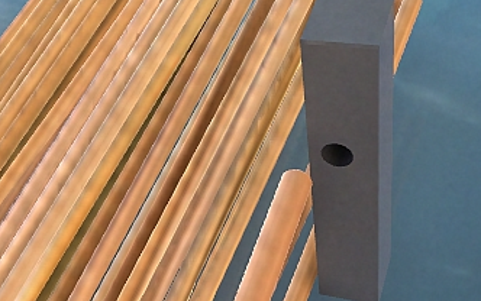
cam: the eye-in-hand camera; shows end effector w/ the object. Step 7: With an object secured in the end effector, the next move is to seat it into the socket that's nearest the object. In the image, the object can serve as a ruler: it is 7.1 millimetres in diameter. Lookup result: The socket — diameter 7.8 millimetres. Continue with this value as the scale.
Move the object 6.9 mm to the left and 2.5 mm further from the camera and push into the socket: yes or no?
No. That move goes the wrong way. Move the object 6.9 mm to the right and 2.5 mm further from the camera. Then slide it straight in.
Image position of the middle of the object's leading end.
(297,179)
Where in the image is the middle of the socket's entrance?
(336,155)
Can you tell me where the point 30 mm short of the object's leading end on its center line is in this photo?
(260,278)
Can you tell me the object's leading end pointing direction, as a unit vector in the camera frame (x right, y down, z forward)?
[0.38, -0.71, 0.59]
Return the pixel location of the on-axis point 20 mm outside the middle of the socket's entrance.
(317,216)
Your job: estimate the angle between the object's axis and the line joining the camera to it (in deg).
48.6°
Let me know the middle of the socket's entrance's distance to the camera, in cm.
22.1 cm
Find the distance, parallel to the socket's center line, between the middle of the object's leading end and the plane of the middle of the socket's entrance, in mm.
13.4 mm
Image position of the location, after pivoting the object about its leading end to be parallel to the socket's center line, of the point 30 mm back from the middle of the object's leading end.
(261,279)
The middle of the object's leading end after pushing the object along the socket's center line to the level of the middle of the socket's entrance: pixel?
(311,139)
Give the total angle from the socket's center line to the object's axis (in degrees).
0.8°
